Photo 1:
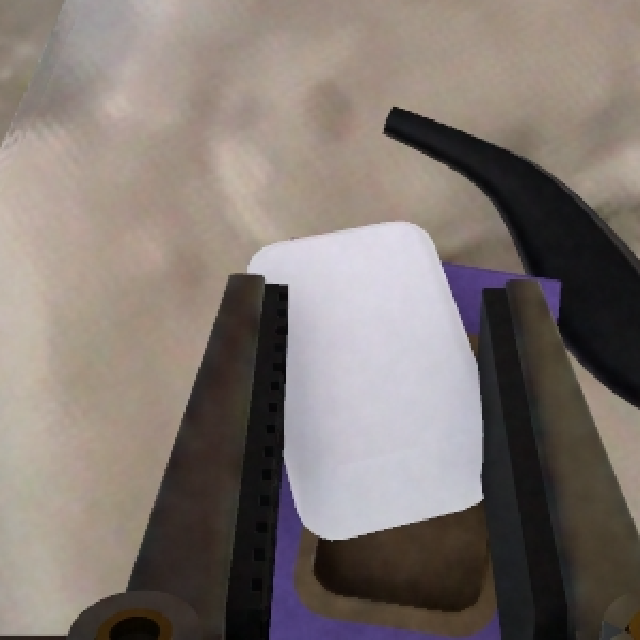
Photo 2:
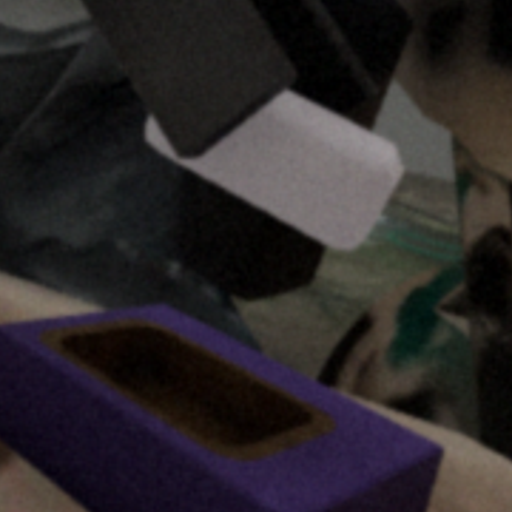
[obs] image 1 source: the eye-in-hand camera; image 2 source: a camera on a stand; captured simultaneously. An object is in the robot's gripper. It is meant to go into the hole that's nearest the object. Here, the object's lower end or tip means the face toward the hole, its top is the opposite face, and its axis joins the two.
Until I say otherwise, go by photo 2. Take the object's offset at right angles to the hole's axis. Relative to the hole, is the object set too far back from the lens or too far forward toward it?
Too far back from the lens, 7.1 mm.
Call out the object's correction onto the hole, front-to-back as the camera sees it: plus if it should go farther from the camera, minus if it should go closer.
-7.1 mm
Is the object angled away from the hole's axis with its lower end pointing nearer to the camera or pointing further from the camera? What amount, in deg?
7° further
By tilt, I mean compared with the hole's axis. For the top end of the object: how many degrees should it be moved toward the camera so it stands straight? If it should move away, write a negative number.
-7°
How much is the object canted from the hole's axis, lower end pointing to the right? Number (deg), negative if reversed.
-13
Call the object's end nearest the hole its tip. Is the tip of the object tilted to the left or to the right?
The tip is tilted to the left.
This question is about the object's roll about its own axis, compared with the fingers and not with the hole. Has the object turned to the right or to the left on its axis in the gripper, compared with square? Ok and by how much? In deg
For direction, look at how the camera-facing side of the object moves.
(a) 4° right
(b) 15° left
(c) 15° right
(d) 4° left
c
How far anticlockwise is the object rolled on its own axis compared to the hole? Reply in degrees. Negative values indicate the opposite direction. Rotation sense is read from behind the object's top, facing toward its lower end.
+24
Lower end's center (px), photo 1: (366, 403)
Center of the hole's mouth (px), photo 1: (414, 470)
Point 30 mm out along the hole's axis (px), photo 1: (425, 417)
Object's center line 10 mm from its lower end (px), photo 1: (369, 363)
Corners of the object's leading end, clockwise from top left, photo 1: (248, 307), (414, 274), (494, 507), (309, 552)
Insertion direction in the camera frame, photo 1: [-0.10, 0.45, 0.89]
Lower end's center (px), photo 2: (255, 187)
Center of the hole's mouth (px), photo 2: (182, 377)
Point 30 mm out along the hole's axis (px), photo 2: (222, 208)
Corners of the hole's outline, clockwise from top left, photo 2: (47, 339), (150, 323), (324, 417), (226, 452)
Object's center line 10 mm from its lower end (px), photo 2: (281, 136)
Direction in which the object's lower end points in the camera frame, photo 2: [-0.40, 0.87, 0.30]
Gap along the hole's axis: 33.8 mm
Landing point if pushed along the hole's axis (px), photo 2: (211, 369)
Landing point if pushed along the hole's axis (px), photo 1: (361, 465)
